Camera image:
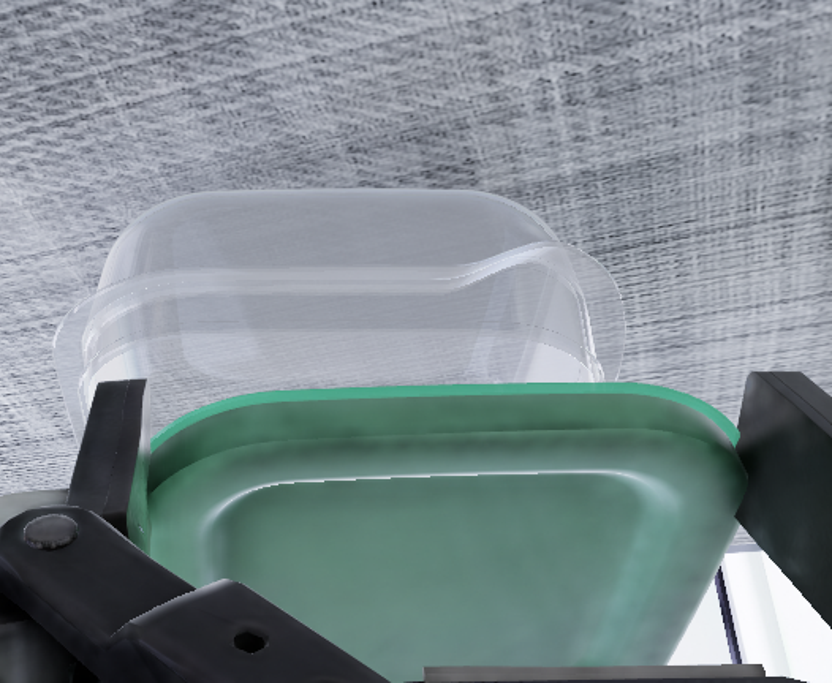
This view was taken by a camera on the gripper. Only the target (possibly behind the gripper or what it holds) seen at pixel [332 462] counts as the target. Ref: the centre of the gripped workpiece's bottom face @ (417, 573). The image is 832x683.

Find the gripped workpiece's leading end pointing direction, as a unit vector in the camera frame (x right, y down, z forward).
[-0.01, -0.71, 0.70]
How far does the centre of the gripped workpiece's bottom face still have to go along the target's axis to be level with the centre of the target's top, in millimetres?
20 mm
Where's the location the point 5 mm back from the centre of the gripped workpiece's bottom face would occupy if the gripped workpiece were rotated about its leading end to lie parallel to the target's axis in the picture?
(419, 603)
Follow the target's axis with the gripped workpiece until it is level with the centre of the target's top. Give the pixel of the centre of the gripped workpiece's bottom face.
(409, 458)
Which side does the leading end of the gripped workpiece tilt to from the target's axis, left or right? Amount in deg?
Left, 3°
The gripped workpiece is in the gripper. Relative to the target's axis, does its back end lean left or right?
Right
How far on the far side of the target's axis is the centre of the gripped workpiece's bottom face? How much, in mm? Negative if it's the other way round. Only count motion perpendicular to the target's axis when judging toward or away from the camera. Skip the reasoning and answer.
0
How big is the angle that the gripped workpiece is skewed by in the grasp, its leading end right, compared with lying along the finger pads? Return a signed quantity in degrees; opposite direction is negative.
0
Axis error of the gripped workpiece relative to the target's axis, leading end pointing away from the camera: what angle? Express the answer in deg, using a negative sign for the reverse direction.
12
